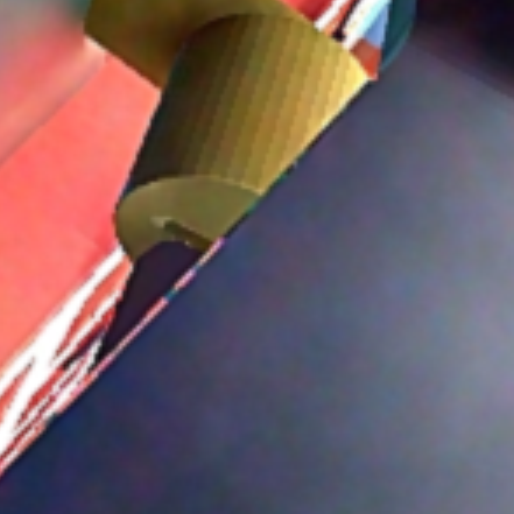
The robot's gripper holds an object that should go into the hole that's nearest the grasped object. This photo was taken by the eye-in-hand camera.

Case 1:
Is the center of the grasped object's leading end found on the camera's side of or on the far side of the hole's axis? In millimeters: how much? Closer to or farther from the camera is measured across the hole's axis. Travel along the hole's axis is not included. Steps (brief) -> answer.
Leading end at (204, 257), hole at (221, 253)
Gap along the axis ≈ 3.2 mm
Pushed straight in, it lands at (210, 240)
Its miss has a component of 8.5 px towards the camera
Scale that way ≈ 3.56 px/mm
Offset = 8.5 / 3.56 = 2.4 mm
Final answer: Camera's side, 2.4 mm
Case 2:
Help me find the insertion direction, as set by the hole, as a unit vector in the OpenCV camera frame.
[0.34, -0.79, 0.50]
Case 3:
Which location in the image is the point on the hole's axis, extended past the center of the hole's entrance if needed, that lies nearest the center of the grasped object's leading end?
(215, 269)
